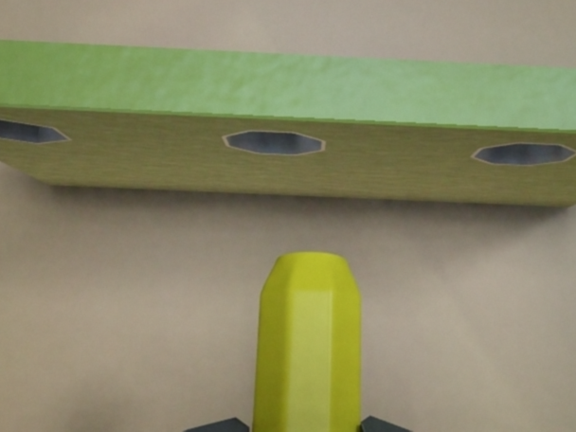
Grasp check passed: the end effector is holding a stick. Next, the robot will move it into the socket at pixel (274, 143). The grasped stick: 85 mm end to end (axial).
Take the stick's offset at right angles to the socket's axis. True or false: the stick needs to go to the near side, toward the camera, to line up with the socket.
False
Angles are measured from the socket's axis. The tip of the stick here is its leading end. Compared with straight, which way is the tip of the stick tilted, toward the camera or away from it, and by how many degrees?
Away from the camera, 10°
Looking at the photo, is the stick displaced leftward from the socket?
No
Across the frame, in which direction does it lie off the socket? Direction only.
right
